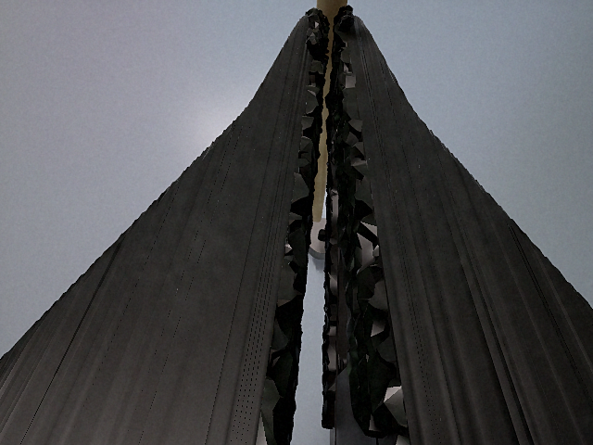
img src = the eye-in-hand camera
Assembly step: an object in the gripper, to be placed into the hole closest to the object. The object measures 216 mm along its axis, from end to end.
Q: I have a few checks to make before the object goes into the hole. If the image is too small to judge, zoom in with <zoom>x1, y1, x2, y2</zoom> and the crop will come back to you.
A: <zoom>260, 180, 360, 280</zoom>
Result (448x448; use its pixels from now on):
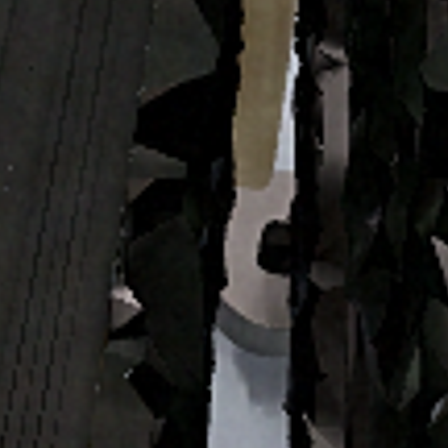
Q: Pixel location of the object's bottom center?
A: [247, 162]
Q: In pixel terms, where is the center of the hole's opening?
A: [285, 249]
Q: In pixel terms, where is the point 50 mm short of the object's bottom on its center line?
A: [254, 61]
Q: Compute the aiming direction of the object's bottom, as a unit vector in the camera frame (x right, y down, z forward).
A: [0.03, 0.19, 0.98]
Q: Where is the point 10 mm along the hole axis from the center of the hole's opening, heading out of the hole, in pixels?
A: [289, 237]
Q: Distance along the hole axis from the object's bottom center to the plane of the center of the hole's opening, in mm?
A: Hard to tell when looking along the axis: about 30 to 60 mm. A look from the side would settle it.
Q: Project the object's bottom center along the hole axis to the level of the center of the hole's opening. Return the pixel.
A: [239, 218]
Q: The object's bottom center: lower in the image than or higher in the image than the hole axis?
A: Higher
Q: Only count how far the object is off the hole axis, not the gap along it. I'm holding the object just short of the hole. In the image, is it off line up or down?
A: up
